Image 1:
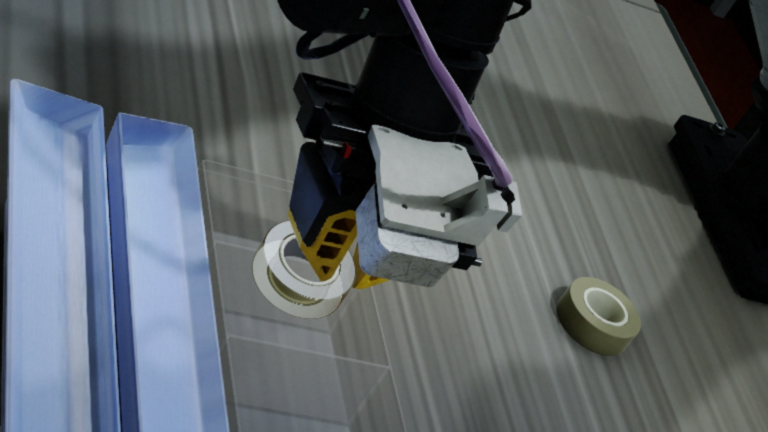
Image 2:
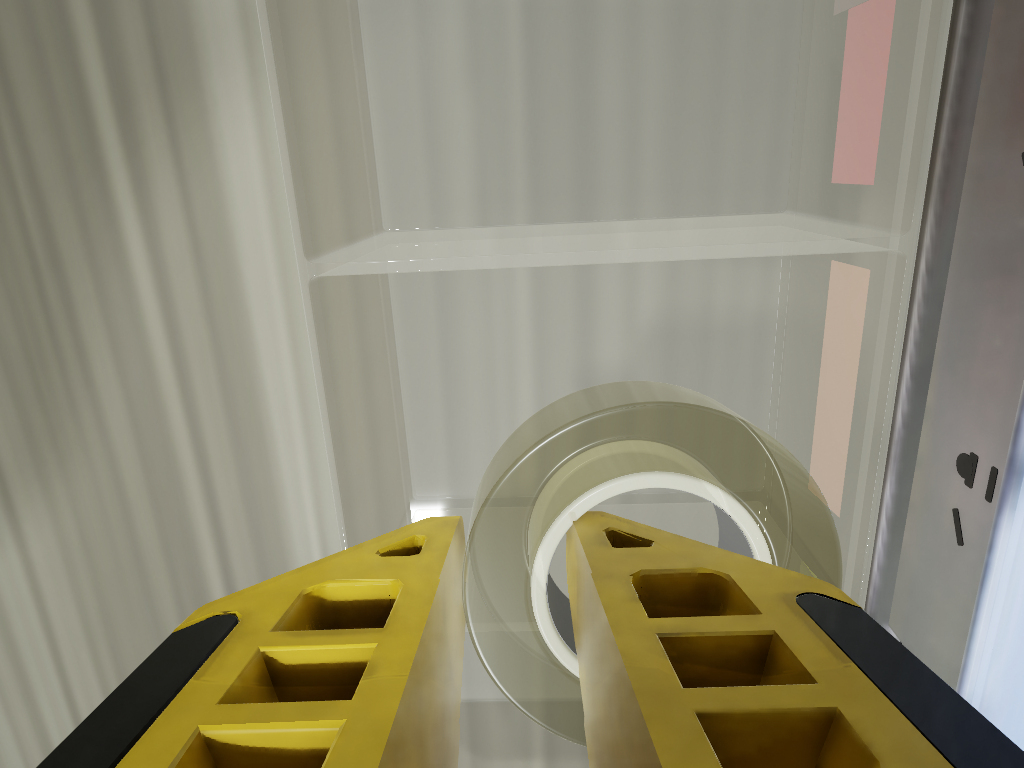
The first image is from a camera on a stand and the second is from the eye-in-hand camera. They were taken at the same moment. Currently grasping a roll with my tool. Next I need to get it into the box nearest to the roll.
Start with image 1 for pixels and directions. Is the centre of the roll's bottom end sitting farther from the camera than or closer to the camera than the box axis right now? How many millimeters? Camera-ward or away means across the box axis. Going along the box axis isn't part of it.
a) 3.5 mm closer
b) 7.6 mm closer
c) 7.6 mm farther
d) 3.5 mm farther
c
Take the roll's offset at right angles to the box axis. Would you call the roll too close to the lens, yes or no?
No
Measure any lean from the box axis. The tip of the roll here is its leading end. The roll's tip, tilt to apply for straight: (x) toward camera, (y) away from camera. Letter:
x
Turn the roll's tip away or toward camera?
toward
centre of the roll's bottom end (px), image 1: x=297, y=278
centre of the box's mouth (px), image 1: x=301, y=303
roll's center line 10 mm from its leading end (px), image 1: x=304, y=267
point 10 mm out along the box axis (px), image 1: x=309, y=291
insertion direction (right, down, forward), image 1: [-0.44, 0.70, 0.56]
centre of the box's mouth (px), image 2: x=600, y=460
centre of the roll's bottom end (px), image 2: x=629, y=538
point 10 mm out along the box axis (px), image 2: x=606, y=487
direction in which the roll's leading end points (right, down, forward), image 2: [0.00, -0.18, 0.98]
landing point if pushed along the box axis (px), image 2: x=624, y=515
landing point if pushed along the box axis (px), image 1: x=292, y=287
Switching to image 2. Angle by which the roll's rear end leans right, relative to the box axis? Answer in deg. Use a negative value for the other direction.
+5
